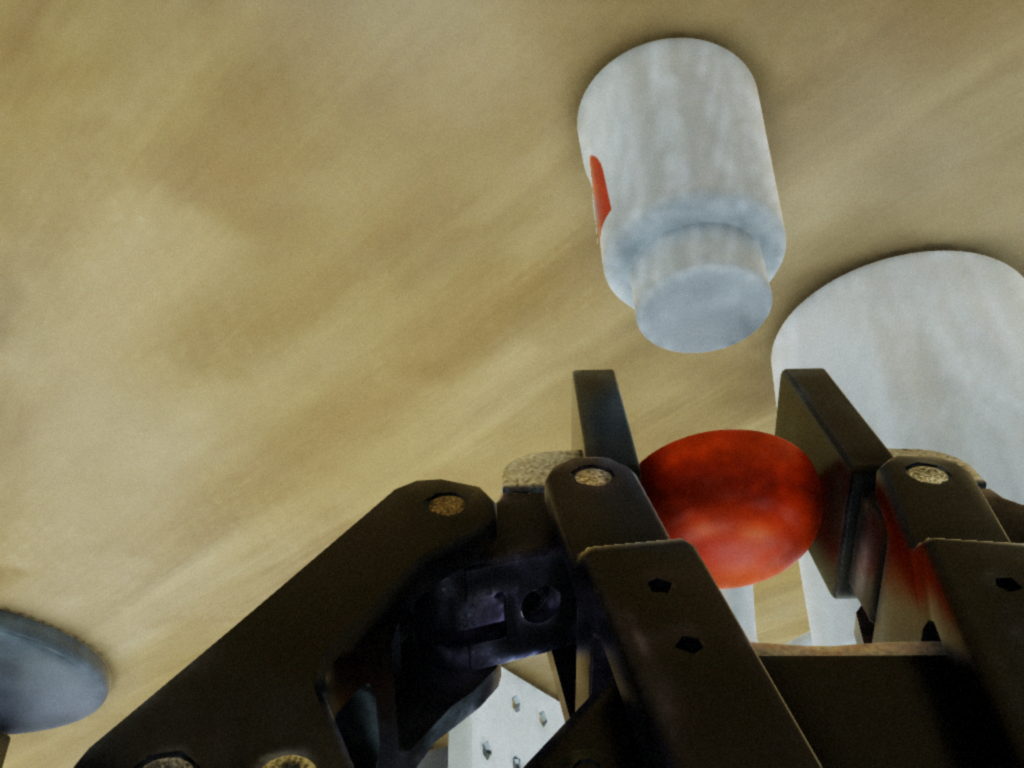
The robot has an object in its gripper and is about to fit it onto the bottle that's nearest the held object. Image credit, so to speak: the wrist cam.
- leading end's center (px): x=717, y=492
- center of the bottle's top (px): x=704, y=313
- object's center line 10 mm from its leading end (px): x=728, y=545
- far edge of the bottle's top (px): x=711, y=354
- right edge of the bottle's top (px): x=774, y=300
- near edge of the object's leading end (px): x=705, y=429
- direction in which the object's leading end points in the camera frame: [-0.01, -0.71, 0.71]
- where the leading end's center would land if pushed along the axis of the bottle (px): x=693, y=352
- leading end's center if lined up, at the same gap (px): x=731, y=457
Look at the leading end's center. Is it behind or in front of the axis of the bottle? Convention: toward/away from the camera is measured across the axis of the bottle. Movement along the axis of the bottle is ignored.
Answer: behind
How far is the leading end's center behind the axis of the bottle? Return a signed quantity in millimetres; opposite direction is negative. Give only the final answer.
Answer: 9.7
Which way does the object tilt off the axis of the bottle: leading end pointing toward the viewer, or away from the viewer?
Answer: away
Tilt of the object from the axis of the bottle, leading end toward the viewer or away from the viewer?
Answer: away
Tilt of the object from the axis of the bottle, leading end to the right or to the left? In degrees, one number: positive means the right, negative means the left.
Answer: -1
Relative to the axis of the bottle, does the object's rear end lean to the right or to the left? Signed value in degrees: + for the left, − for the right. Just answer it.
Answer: -1
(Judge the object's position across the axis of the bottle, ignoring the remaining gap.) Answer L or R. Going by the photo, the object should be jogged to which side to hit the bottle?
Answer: R
